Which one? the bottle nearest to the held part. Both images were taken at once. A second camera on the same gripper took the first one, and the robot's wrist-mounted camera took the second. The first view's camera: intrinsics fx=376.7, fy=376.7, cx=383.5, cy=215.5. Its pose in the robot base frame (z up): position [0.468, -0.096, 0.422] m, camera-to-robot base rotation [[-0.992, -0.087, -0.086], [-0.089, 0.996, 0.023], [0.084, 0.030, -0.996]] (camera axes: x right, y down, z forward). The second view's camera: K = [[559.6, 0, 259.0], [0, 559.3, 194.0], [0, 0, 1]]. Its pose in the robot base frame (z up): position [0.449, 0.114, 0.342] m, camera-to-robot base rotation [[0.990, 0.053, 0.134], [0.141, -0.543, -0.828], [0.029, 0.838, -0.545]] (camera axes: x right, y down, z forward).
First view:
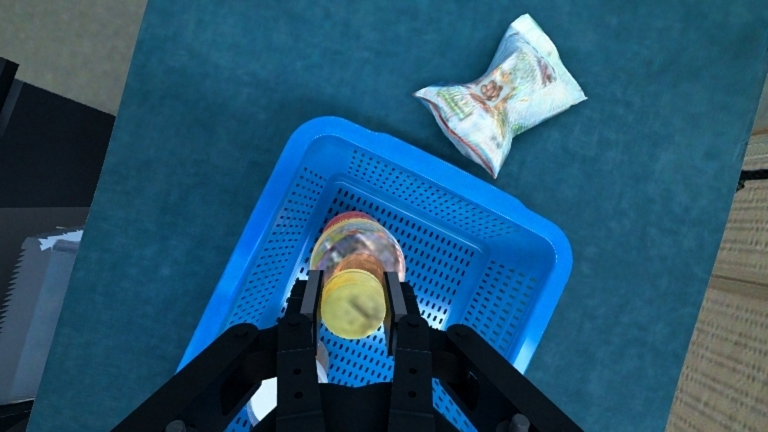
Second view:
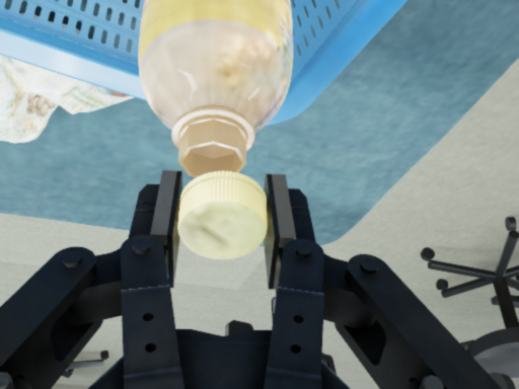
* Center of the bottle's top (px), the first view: (360, 285)
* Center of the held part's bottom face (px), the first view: (353, 297)
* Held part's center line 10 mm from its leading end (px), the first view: (353, 307)
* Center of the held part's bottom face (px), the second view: (223, 203)
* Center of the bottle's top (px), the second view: (212, 162)
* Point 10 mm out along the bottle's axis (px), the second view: (211, 185)
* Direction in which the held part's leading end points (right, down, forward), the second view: [-0.04, -0.69, 0.73]
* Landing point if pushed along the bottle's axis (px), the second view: (223, 160)
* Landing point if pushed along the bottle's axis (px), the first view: (353, 288)

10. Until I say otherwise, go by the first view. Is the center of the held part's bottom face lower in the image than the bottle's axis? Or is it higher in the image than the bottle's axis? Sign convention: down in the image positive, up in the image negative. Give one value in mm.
1.7

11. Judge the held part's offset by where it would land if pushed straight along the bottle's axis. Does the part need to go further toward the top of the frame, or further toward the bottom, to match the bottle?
Further toward the top

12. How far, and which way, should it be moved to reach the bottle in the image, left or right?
4.2 mm right

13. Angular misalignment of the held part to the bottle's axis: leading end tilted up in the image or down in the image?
Up

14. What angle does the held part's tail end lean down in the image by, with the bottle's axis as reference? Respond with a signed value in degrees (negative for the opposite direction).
14

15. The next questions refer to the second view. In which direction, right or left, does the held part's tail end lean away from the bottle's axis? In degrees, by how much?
0°

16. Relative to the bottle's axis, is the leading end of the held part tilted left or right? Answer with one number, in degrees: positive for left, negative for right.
0
